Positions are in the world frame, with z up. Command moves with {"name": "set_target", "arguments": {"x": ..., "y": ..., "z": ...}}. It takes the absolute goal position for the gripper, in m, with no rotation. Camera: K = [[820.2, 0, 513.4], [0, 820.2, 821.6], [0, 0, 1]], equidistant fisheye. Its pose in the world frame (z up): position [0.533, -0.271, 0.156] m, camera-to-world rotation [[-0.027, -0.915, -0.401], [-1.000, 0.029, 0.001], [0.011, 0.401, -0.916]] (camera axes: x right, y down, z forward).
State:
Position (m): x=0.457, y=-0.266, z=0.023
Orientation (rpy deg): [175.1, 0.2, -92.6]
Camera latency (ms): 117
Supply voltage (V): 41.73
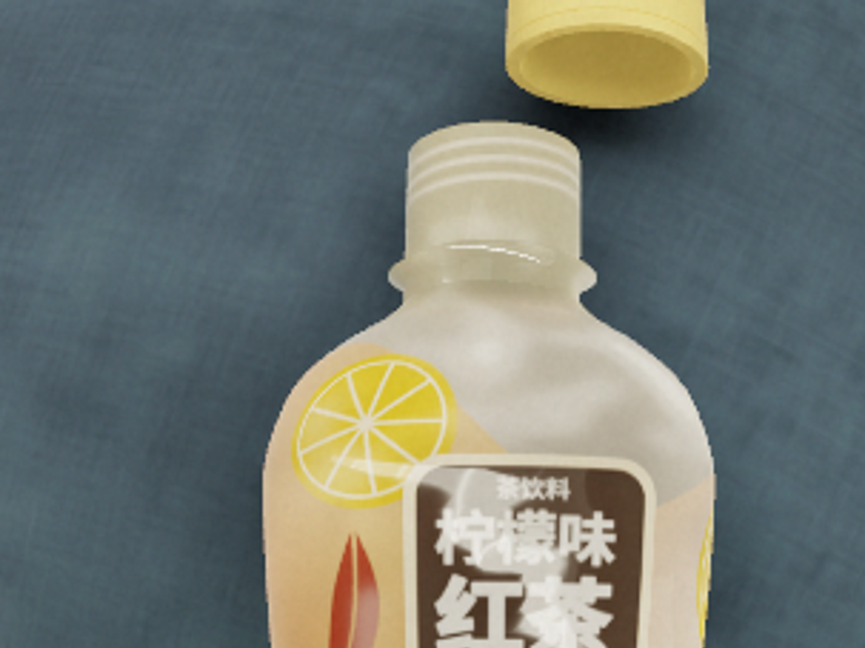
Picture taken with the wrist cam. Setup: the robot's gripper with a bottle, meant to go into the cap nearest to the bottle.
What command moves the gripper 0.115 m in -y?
{"name": "set_target", "arguments": {"x": 0.457, "y": -0.381, "z": 0.023}}
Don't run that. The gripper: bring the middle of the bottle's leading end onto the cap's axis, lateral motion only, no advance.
{"name": "set_target", "arguments": {"x": 0.456, "y": -0.283, "z": 0.025}}
